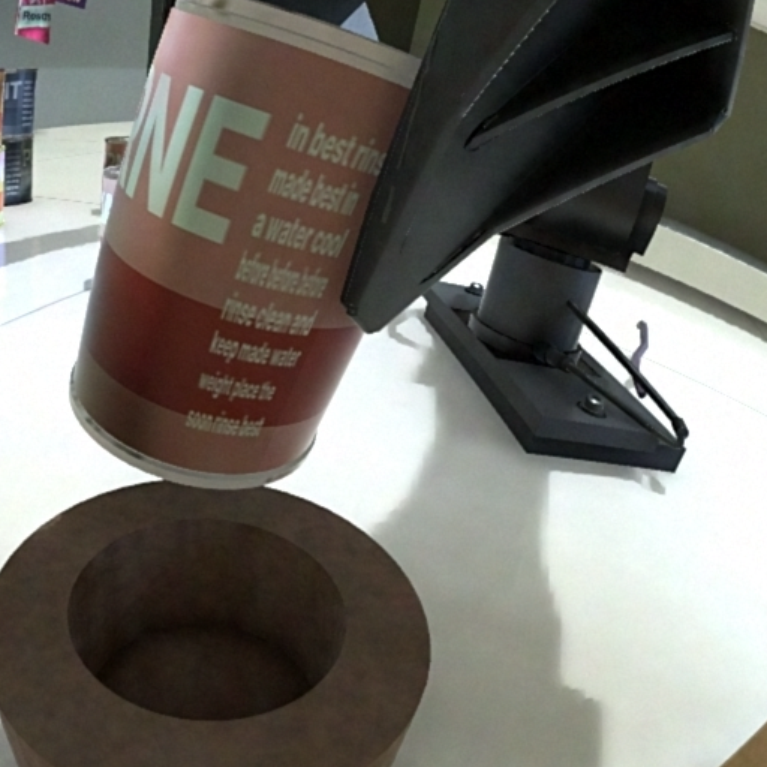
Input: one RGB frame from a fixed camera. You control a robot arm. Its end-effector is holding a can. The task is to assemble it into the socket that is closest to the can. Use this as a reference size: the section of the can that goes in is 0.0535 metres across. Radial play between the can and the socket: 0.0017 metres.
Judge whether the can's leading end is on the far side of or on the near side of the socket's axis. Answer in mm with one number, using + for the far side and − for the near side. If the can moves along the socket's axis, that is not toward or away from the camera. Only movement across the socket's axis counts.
30.8
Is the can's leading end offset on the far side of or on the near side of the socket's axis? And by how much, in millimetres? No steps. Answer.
30.8 mm to the far side
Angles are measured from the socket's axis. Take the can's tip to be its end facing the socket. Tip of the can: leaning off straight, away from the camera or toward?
Away
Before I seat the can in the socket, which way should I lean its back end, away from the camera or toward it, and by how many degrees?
Away from the camera, by 7 degrees.
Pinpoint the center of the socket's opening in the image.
[207, 604]
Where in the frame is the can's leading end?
[194, 403]
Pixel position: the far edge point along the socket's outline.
[209, 518]
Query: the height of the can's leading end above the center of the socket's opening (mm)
28.8
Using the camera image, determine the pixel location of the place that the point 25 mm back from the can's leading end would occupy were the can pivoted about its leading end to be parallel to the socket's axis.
[203, 291]
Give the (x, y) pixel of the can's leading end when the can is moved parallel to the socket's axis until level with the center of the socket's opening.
[188, 511]
